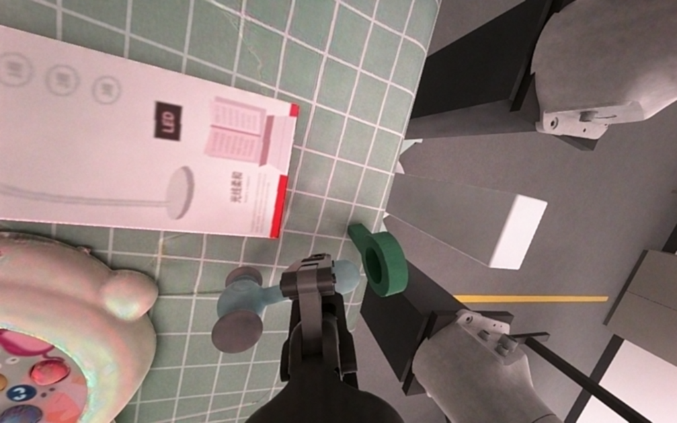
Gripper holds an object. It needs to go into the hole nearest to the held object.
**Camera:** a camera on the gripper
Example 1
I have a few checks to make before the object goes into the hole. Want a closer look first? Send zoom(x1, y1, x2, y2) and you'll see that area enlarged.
zoom(230, 180, 400, 350)
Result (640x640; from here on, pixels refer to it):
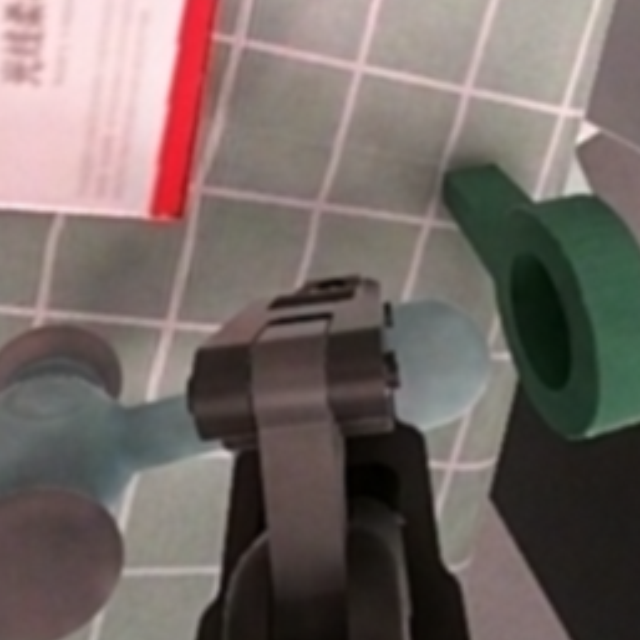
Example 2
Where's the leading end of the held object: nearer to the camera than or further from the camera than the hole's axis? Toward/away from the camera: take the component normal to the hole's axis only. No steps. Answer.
Further
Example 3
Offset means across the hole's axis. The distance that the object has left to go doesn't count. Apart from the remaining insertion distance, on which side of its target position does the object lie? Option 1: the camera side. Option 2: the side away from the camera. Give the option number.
2
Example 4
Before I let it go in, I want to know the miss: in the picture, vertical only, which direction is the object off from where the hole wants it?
Down
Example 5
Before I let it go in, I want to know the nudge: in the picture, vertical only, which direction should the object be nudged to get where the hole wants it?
Up
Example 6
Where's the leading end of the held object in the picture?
(486, 345)
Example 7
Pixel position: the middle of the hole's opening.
(538, 320)
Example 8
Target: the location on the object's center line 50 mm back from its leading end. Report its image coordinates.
(299, 393)
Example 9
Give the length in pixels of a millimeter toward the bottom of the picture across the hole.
3.9
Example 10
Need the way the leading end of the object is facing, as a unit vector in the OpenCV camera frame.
[0.95, -0.16, 0.28]
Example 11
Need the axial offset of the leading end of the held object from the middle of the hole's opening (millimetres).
14 mm
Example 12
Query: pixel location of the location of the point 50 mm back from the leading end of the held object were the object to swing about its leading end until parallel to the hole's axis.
(299, 392)
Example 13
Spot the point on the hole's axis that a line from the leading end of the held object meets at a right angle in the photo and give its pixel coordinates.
(488, 332)
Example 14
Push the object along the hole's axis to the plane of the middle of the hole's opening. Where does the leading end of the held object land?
(535, 333)
